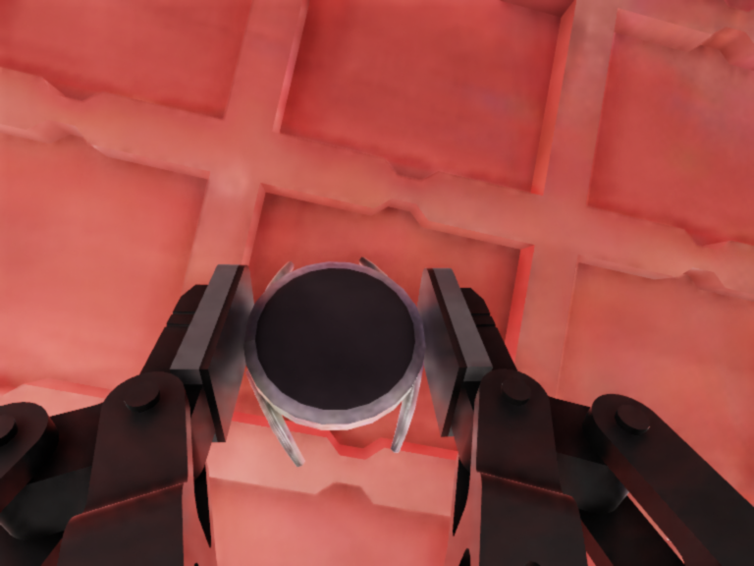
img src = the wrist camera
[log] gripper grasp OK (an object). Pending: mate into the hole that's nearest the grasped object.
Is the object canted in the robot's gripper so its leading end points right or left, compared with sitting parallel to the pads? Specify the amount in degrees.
1° left

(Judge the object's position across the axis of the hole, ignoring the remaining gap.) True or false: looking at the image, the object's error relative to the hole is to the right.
False

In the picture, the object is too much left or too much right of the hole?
Too much left

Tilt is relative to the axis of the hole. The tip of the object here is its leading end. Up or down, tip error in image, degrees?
Down 31°

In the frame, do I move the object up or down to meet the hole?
up

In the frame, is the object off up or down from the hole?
down

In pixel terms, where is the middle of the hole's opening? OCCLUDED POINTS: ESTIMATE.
[379, 325]

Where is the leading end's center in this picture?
[336, 349]

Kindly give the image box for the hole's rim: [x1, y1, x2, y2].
[201, 168, 538, 481]

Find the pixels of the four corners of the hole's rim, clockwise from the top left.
[262, 168], [538, 231], [495, 481], [201, 430]

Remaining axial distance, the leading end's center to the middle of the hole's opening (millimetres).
Unclear when looking along the axis: roughly 5 to 19 mm. A look from the side would help.

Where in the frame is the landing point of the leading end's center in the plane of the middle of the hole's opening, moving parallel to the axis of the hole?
[336, 345]

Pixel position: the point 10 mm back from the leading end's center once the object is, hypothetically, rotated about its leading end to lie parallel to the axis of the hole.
[336, 353]

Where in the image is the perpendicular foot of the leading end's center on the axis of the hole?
[384, 327]
